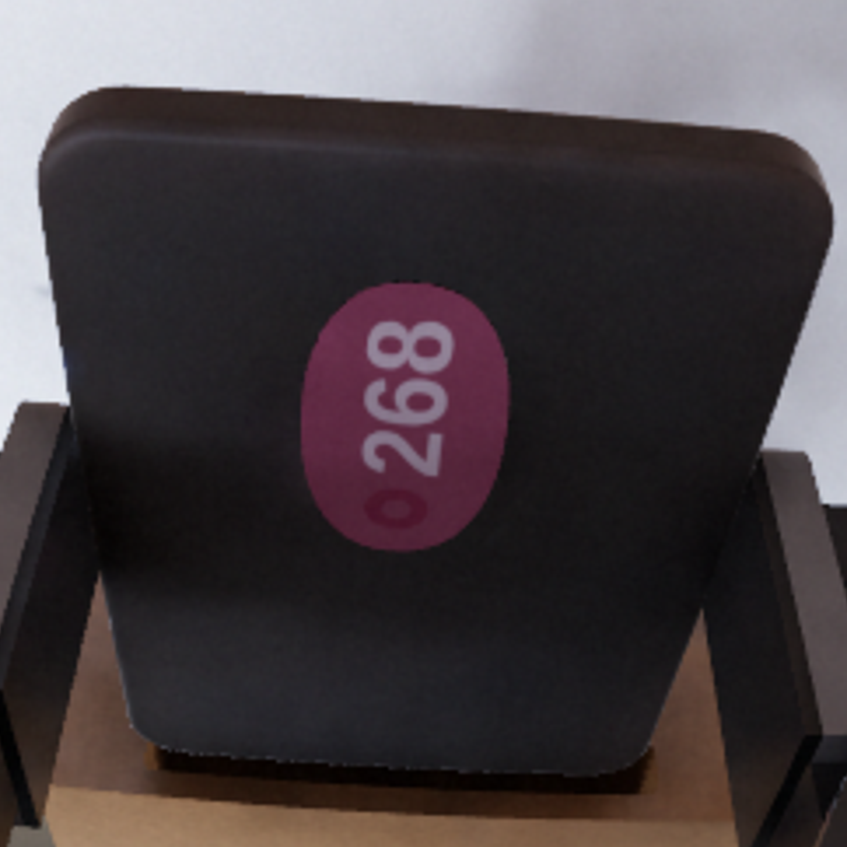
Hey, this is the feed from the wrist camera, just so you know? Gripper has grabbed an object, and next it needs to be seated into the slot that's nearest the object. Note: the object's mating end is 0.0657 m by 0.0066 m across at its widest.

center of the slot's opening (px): [402, 761]
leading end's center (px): [388, 748]
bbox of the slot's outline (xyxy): [142, 716, 659, 795]
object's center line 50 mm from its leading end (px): [409, 510]
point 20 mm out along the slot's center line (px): [410, 673]
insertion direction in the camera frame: [-0.07, 0.78, 0.63]
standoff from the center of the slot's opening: 2 mm
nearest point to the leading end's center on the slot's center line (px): [403, 753]
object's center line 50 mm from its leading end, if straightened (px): [407, 487]
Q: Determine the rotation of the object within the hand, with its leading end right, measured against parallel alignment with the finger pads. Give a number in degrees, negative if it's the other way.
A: 0.3
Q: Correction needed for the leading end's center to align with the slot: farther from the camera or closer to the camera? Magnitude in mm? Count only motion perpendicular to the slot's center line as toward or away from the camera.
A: 0 mm
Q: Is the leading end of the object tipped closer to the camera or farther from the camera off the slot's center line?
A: farther
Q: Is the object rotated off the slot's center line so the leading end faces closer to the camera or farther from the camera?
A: farther
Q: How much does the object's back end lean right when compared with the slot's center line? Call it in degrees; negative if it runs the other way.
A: 0.4
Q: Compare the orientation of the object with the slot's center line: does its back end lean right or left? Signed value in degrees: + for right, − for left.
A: 0.4
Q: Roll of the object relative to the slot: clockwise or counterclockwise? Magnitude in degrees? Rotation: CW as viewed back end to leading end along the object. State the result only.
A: counterclockwise, 0.2°
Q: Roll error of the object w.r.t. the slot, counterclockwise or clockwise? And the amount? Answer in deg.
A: counterclockwise, 0.2°
